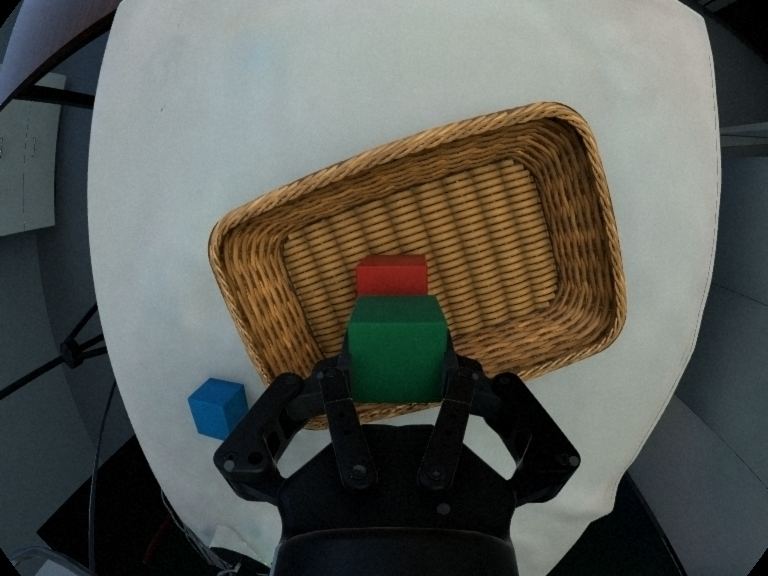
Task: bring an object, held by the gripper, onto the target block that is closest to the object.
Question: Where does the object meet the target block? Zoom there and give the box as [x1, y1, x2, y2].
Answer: [320, 200, 510, 390]
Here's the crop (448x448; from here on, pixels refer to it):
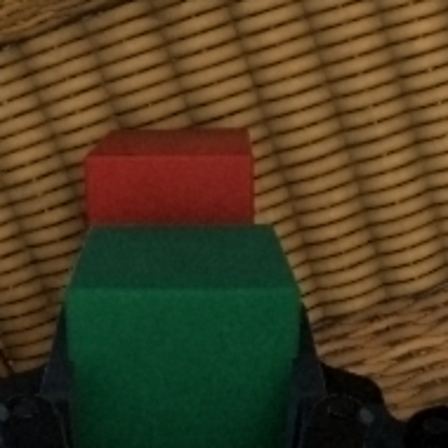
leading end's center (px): (182, 306)
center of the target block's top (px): (169, 237)
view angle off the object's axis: 22.4°
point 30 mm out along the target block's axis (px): (161, 271)
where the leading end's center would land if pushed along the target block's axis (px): (185, 286)
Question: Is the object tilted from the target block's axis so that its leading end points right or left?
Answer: left
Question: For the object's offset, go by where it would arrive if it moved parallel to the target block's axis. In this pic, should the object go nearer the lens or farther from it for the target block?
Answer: Nearer
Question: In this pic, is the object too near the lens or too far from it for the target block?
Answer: Too far
